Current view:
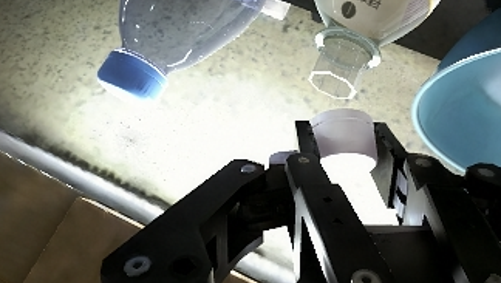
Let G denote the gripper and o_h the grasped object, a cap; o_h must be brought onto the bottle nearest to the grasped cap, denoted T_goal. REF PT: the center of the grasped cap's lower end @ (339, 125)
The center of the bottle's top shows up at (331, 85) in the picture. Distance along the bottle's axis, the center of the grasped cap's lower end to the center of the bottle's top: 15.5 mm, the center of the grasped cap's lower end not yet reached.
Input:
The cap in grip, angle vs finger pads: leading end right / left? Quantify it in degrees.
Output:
0 degrees
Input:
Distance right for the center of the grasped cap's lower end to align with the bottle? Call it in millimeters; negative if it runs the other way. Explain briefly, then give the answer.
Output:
Leading end at (339, 125), bottle at (331, 85)
Gap along the axis ≈ 15.5 mm
Pushed straight on, it lands at (351, 96)
Its miss has a component of 22.6 px right
Scale that way ≈ 2.18 px/mm
Offset = 22.6 / 2.18 = 10.4 mm
So: -10.4
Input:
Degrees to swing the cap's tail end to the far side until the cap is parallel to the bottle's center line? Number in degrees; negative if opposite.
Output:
+13
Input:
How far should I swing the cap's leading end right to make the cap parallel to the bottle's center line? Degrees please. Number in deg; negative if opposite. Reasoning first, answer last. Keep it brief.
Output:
Leading end at (339, 125)
10 mm back along its center line: (341, 145)
If it were straight, that would be at (332, 144)
The difference has a component of 9.1 px right
At about 2.32 px/mm, that's 9.1 / 2.32 = 3.9 mm
Its tail end leans asin(3.9 / 10) = 23° that way, so its leading end points left
So: +23
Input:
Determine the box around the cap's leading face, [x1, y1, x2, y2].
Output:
[307, 108, 372, 140]
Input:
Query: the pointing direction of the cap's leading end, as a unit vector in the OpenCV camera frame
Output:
[0.01, -0.84, 0.54]
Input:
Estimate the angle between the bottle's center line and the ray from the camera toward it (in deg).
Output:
64 degrees
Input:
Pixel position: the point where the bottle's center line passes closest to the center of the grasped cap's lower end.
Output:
(319, 114)
